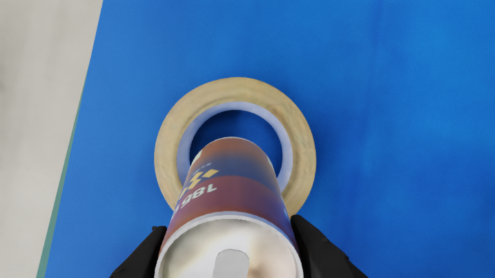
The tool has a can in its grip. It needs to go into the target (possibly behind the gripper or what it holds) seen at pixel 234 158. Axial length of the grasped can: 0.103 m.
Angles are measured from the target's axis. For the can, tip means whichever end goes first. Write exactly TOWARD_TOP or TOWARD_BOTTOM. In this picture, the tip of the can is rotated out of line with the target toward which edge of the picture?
TOWARD_TOP
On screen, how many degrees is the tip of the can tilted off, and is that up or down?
16°, up
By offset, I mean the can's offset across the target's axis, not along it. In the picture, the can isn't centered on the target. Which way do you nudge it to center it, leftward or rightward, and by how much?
Rightward, 1.3 mm
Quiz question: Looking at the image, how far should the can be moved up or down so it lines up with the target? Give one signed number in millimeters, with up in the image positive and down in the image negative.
+10.2 mm
